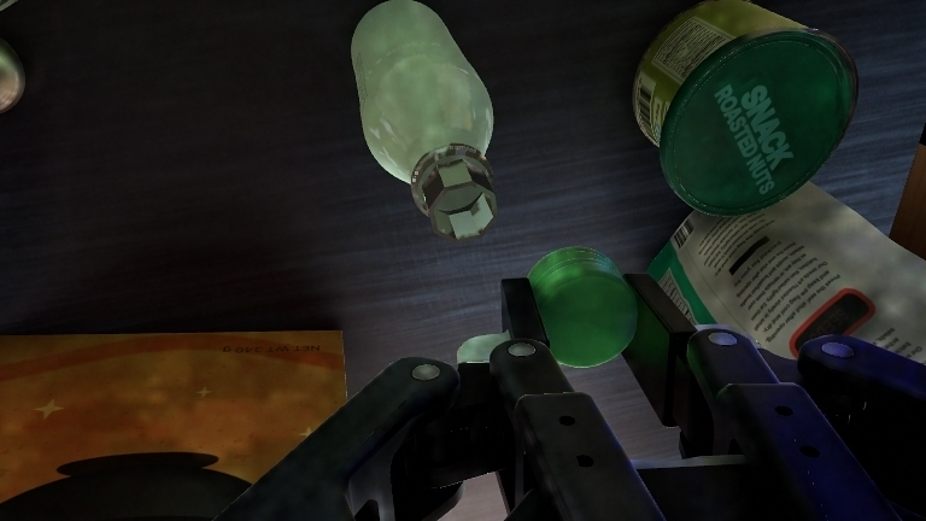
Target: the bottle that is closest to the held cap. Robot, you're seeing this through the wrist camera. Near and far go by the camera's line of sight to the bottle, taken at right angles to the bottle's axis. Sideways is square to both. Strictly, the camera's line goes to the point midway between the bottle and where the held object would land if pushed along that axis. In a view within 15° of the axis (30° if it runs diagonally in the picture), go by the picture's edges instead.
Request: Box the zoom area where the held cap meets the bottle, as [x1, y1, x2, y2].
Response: [350, 140, 650, 440]
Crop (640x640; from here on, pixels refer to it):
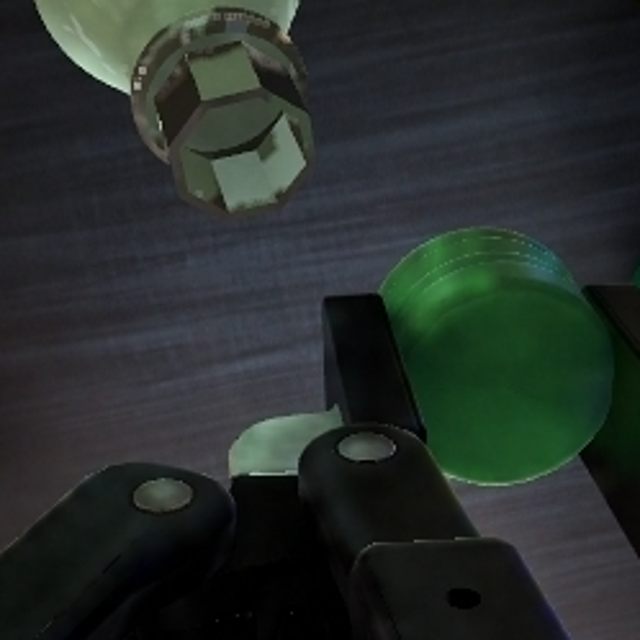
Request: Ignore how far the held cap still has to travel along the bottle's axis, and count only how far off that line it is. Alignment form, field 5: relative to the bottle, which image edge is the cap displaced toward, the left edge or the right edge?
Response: Right edge
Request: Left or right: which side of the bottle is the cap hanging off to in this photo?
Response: right
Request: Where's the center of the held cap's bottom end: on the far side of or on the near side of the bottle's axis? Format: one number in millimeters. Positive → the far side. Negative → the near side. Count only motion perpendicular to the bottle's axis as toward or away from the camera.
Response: 16
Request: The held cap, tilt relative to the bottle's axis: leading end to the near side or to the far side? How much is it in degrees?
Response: Far side, 15°
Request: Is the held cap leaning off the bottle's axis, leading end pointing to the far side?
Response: Yes
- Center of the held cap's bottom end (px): (471, 323)
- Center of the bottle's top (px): (243, 156)
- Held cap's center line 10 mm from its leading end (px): (489, 357)
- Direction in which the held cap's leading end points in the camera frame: [-0.06, -0.35, 0.93]
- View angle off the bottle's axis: 31°
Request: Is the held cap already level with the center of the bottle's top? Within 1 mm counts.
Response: No
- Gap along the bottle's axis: 31 mm
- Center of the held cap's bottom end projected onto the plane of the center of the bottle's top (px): (400, 193)
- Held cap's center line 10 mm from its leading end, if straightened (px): (499, 373)
